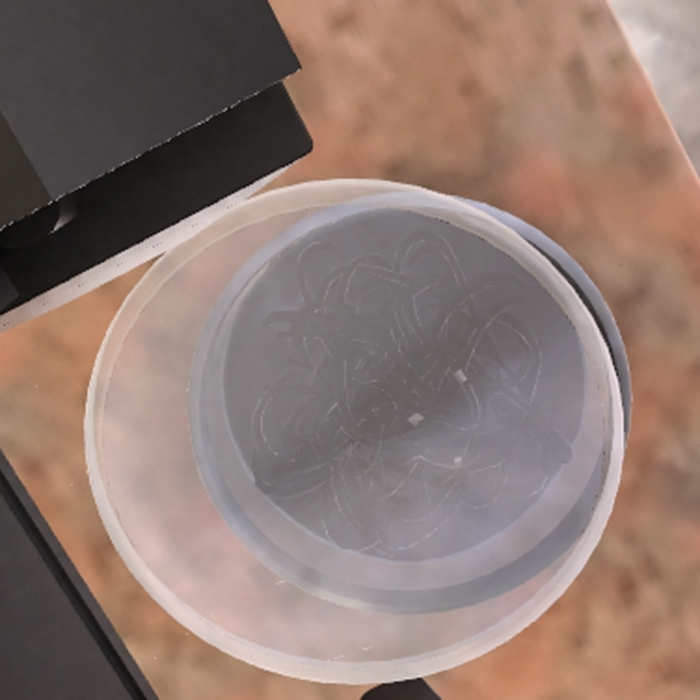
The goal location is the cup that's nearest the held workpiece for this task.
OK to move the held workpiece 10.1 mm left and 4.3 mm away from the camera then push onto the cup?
Not yet. That move goes the wrong way. Tilt the held workpiece's back end 3 deg towards the camera, pivoting on its leading end. Move the held workpiece 10.1 mm right and 4.3 mm away from the camera. Then slide it straight on.
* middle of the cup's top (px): (407, 414)
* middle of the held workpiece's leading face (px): (349, 436)
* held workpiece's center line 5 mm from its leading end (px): (350, 450)
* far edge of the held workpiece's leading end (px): (388, 660)
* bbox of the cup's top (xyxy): [185, 192, 632, 617]
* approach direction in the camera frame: [0.04, -0.17, 0.98]
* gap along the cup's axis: 16.8 mm
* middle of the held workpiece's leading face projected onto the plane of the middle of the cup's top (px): (347, 400)
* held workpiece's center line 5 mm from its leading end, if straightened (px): (350, 448)
